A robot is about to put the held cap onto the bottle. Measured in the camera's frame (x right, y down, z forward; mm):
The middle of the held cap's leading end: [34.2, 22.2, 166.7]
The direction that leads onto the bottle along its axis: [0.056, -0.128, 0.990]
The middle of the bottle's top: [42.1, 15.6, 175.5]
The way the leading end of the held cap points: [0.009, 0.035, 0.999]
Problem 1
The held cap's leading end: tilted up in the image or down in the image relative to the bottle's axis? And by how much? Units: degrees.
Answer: 9° down
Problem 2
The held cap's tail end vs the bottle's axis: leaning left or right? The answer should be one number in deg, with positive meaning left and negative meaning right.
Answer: -3
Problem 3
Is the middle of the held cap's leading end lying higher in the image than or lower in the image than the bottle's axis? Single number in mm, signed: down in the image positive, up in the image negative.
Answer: 5
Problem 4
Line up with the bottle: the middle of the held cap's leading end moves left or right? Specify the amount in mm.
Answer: 7 mm right
